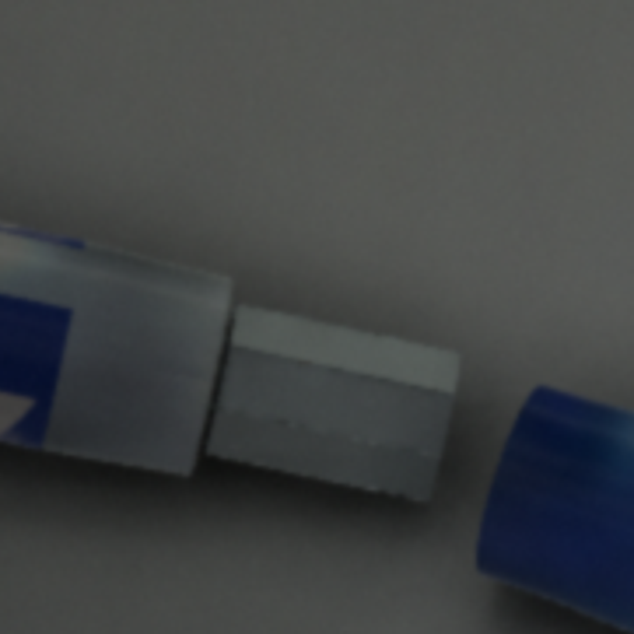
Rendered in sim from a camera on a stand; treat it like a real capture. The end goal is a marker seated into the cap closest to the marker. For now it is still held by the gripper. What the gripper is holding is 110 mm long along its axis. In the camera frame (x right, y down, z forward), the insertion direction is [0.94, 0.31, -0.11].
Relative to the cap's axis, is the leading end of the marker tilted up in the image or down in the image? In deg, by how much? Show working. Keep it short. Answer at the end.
Leading end at (443, 427)
30 mm back along its center line: (72, 346)
If it were straight, that would be at (92, 312)
The difference has a component of 39.1 px down in the image
At about 12.56 px/mm, that's 39.1 / 12.56 = 3.1 mm
Its tail end leans asin(3.1 / 30) = 6° that way, so its leading end points up in the image
Answer: 6° up
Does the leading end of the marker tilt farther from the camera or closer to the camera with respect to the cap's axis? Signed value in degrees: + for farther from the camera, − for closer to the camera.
14
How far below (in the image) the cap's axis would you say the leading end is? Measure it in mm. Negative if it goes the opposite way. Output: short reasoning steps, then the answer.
Leading end at (443, 427), cap at (511, 479)
Gap along the axis ≈ 7.6 mm
Pushed straight in, it lands at (532, 456)
Its miss has a component of 28.3 px up in the image
Scale that way ≈ 12.63 px/mm
Offset = 28.3 / 12.63 = 2.2 mm
Answer: -2.2
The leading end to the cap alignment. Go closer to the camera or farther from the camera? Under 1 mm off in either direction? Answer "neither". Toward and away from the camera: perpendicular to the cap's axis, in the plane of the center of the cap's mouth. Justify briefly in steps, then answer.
Leading end at (443, 427), cap at (511, 479)
Gap along the axis ≈ 7.6 mm
Pushed straight in, it lands at (532, 456)
Its miss has a component of 12.9 px farther from the camera
Scale that way ≈ 2.17 px/mm
Offset = 12.9 / 2.17 = 5.9 mm
Answer: Closer
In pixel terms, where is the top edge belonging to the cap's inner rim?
(539, 393)
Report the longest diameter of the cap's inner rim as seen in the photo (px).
180
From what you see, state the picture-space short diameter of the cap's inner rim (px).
31
